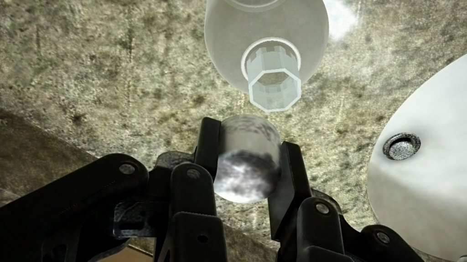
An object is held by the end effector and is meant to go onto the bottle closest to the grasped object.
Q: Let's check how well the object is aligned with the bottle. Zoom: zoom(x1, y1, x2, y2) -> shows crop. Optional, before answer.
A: zoom(130, 40, 290, 200)
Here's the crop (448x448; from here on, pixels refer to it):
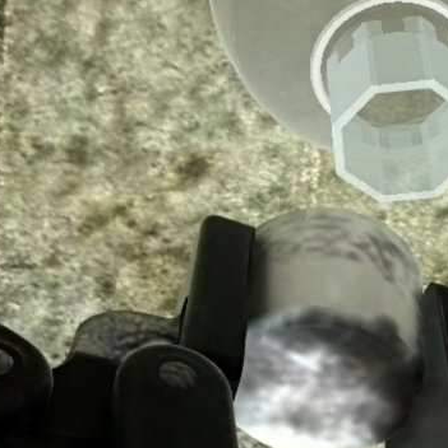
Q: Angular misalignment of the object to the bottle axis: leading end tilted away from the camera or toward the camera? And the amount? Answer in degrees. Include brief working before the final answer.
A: Leading end at (324, 286)
20 mm back along its center line: (317, 381)
If it were straight, that would be at (329, 385)
The difference has a component of 4.5 px toward the camera
At about 5.2 px/mm, that's 4.5 / 5.2 = 0.9 mm
Its tail end leans asin(0.9 / 20) = 3° that way, so its leading end points away from the camera
Final answer: Away, 3°
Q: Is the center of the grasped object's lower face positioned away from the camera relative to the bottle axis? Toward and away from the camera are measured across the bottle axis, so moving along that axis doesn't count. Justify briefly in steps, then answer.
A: Leading end at (324, 286), bottle at (405, 144)
Gap along the axis ≈ 16.4 mm
Pushed straight on, it lands at (321, 217)
Its miss has a component of 64.2 px away from the camera
Scale that way ≈ 5.21 px/mm
Offset = 64.2 / 5.21 = 12.3 mm
Final answer: Yes
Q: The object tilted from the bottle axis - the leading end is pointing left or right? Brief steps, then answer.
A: Leading end at (324, 286)
20 mm back along its center line: (317, 381)
If it were straight, that would be at (329, 385)
The difference has a component of 11.5 px left
At about 7.49 px/mm, that's 11.5 / 7.49 = 1.5 mm
Its tail end leans asin(1.5 / 20) = 4° that way, so its leading end points right
Final answer: Right
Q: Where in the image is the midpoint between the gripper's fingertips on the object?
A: (322, 304)
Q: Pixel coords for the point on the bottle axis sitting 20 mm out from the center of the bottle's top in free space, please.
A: (418, 227)
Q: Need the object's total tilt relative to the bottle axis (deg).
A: 5°
